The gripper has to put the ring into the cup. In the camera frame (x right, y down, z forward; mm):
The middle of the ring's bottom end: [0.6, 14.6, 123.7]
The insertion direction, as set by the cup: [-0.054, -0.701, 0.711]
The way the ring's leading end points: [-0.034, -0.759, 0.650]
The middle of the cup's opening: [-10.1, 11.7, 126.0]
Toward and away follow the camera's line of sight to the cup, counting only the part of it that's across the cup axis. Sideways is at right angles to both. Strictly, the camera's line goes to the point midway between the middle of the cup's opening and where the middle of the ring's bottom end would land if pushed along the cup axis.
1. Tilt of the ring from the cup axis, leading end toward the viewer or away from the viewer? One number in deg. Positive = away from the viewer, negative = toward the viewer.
-5
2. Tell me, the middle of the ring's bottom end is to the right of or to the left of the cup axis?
Right
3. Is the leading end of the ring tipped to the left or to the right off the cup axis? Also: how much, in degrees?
Right, 1 deg
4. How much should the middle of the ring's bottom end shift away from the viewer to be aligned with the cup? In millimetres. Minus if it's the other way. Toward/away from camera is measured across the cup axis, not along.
-0.4
